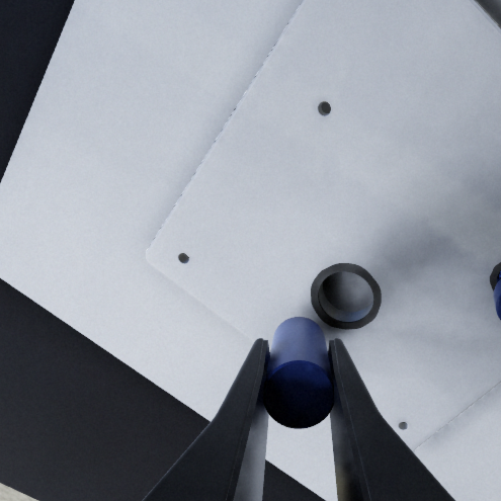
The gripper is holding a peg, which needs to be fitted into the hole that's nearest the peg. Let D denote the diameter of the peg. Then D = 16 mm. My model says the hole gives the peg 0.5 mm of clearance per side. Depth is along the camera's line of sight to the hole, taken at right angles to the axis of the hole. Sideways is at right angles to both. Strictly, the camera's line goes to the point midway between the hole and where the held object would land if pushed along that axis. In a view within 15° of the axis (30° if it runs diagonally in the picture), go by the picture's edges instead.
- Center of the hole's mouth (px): (345, 298)
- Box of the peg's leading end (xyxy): [272, 316, 325, 366]
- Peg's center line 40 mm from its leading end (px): (299, 383)

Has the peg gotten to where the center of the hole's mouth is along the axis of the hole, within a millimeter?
No
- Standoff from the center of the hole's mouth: 8 mm
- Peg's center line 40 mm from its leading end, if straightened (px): (263, 421)
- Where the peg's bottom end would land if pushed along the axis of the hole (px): (304, 330)

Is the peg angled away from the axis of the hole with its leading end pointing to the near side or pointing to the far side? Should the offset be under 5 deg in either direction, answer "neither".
Far side

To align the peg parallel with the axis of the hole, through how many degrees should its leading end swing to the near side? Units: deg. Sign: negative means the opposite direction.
19

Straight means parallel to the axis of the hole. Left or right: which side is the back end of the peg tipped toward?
Right

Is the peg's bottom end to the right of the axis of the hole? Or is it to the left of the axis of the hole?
Left

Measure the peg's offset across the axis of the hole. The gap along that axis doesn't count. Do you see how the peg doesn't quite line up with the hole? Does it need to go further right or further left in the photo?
It needs to go further right.

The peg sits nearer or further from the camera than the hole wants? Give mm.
Further, 16 mm.

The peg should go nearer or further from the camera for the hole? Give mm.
Nearer, 16 mm.
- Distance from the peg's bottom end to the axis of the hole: 18 mm
